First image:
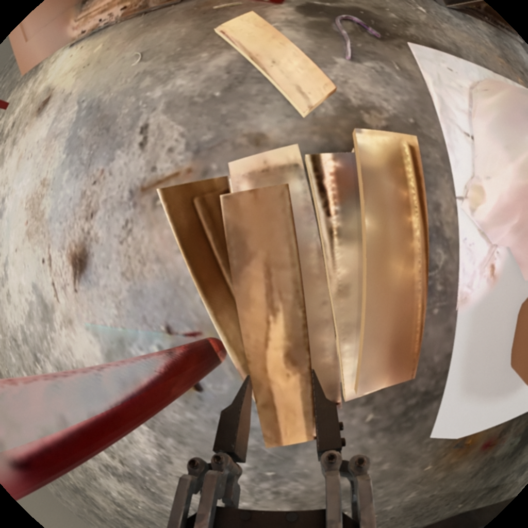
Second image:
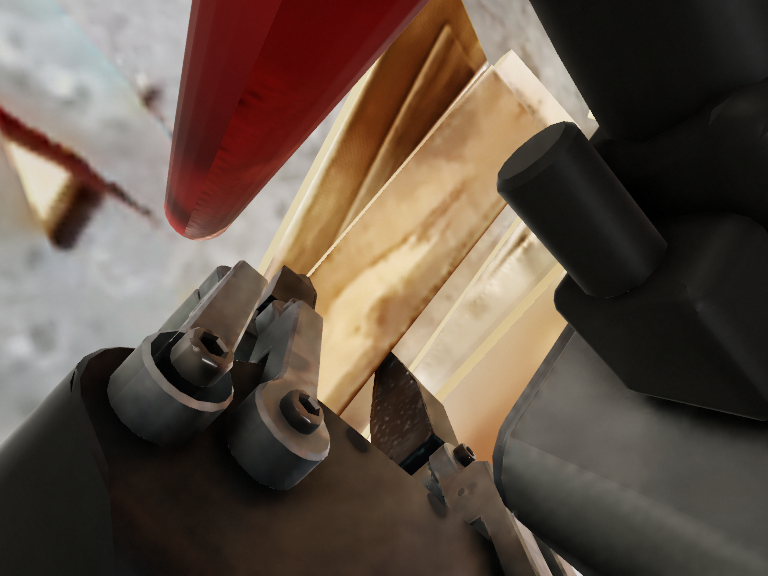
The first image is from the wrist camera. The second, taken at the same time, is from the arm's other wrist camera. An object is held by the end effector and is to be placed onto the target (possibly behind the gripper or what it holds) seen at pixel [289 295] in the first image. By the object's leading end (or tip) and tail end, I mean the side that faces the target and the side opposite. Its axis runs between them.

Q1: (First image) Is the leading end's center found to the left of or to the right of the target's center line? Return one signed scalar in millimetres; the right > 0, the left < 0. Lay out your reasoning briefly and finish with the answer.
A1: Leading end at x=278, y=333, target at x=289, y=295
Gap along the axis ≈ 11.3 mm
Pushed straight on, it lands at x=279, y=327
Its miss has a component of 9.7 px to the left
Scale that way ≈ 1.45 px/mm
Offset = 9.7 / 1.45 = 6.7 mm
=> -6.7
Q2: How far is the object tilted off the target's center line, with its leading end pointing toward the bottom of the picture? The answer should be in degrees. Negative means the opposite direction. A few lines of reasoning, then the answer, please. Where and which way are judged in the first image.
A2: Leading end at x=278, y=333
10 mm back along its center line: x=276, y=337
If it were straight, that would be at x=276, y=338
The difference has a component of 0.5 px toward the top of the picture
At about 1.51 px/mm, that's 0.5 / 1.51 = 0.3 mm
Its tail end leans asin(0.3 / 10) = 2° that way, so its leading end points toward the bottom of the picture
=> 2
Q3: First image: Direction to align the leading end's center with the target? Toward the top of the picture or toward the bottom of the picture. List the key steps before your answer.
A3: Leading end at x=278, y=333, target at x=289, y=295
Gap along the axis ≈ 11.3 mm
Pushed straight on, it lands at x=279, y=327
Its miss has a component of 32.3 px toward the bottom of the picture
Scale that way ≈ 1.41 px/mm
Offset = 32.3 / 1.41 = 22.9 mm
=> up
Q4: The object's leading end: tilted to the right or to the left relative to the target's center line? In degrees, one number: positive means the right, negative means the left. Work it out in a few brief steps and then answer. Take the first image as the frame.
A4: Leading end at x=278, y=333
10 mm back along its center line: x=276, y=337
If it were straight, that would be at x=276, y=338
The difference has a component of 0.2 px to the left
At about 1.63 px/mm, that's 0.2 / 1.63 = 0.1 mm
Its tail end leans asin(0.1 / 10) = 1° that way, so its leading end points to the right
=> 1
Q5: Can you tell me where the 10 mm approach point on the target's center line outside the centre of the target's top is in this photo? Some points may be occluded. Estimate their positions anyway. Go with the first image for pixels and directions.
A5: x=289, y=298
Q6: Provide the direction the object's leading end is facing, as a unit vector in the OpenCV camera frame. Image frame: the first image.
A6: [0.16, -0.01, 0.99]
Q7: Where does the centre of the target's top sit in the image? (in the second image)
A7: x=425, y=248
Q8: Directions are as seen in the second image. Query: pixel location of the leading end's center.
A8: x=388, y=267
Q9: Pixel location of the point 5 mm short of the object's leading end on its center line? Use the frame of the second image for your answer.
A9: x=393, y=266
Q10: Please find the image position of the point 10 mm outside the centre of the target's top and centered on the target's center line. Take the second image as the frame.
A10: x=436, y=246
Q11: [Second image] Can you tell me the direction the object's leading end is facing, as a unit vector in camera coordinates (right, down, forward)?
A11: [-0.39, 0.04, 0.92]
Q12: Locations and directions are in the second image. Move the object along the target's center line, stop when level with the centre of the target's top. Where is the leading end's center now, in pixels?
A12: x=377, y=269
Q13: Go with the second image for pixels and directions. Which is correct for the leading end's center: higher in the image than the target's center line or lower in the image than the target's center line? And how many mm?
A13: lower, 5.4 mm
